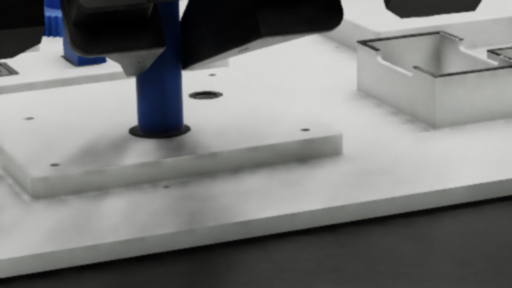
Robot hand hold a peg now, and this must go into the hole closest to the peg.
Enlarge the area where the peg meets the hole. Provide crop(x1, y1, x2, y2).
crop(110, 40, 230, 160)
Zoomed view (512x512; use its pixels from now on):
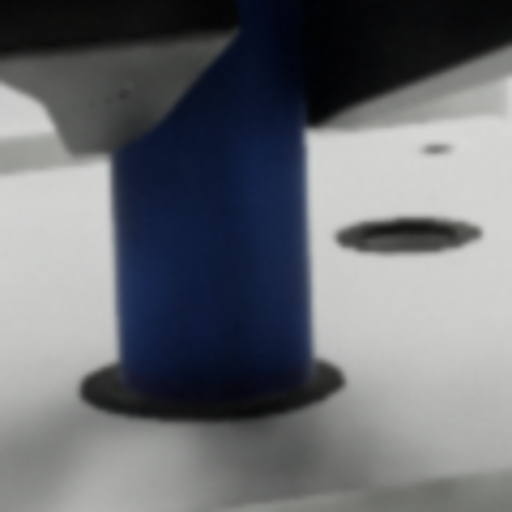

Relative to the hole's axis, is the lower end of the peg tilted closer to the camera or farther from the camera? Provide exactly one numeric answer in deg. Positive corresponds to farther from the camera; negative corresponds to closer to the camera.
0

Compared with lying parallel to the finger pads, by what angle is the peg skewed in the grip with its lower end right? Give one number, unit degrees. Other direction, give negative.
0

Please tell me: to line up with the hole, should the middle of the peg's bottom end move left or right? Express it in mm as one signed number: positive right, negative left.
-0.4

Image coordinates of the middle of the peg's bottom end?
(217, 381)

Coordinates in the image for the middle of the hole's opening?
(213, 384)

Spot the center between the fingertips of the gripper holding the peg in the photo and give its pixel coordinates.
(180, 102)

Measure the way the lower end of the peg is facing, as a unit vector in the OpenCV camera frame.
[0.03, 0.96, 0.28]

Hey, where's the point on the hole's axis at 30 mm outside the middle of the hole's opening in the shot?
(196, 29)

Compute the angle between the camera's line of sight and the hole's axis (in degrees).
74 deg

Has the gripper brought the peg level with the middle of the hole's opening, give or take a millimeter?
Yes

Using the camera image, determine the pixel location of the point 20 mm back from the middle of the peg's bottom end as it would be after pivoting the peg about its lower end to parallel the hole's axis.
(206, 145)

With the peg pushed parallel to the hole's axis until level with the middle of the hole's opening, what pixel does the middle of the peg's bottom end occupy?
(217, 383)
